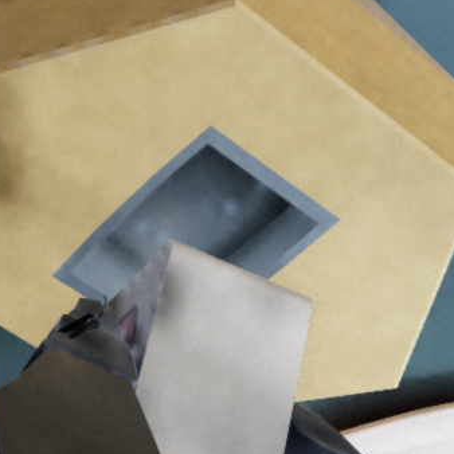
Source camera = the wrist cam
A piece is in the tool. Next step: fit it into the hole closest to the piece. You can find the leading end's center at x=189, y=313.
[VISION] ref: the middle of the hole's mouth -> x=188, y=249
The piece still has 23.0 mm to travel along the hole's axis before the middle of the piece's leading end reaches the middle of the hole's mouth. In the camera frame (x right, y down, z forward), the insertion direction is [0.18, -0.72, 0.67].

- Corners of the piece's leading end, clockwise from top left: x=175, y=234, x=314, y=293, x=200, y=377, x=81, y=330
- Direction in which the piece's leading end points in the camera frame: [0.23, -0.87, 0.44]
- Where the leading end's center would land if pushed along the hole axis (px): x=211, y=209

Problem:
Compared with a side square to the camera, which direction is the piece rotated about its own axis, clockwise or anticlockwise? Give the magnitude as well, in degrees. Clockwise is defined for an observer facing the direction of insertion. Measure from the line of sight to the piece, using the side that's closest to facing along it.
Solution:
18° clockwise

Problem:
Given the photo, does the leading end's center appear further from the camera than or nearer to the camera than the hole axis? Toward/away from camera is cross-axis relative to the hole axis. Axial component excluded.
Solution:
Nearer

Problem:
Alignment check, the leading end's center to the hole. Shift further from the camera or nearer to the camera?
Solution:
Further

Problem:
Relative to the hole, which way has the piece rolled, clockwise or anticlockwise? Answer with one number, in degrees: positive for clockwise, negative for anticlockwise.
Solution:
-10

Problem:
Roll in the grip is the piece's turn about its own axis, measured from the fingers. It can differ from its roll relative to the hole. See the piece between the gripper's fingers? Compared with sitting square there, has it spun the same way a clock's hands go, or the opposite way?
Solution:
It has spun the opposite way to a clock's hands, by 7°.

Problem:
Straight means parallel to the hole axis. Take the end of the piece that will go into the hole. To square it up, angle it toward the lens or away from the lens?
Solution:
Away from the lens

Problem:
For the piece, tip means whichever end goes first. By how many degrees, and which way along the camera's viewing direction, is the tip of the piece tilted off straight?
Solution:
16° toward the camera
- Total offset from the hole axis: 10 mm
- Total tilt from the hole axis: 16°
